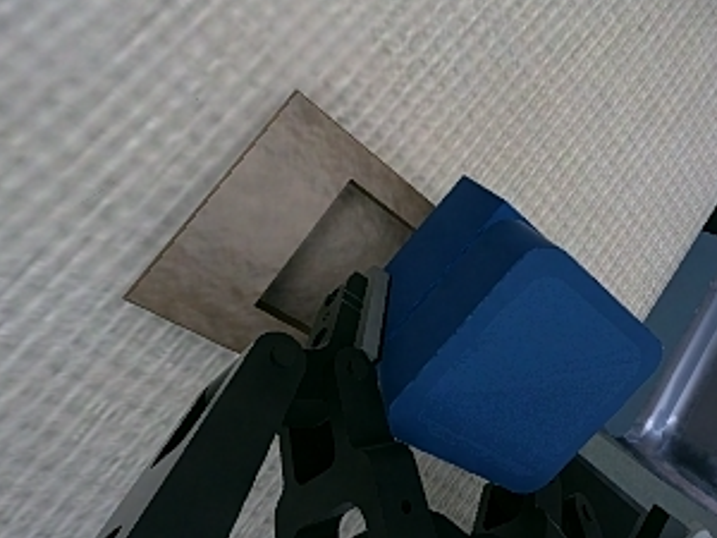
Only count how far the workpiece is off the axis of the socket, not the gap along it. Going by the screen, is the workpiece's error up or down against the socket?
The error is up on the screen.
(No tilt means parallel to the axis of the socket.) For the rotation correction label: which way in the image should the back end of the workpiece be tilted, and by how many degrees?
Right, 10°
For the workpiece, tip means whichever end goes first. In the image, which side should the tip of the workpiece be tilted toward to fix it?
Left
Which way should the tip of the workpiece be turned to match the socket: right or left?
Left
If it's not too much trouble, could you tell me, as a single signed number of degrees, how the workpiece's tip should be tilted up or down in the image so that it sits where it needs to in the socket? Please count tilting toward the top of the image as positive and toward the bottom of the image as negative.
-12°
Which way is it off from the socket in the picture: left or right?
Right
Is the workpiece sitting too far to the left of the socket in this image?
No
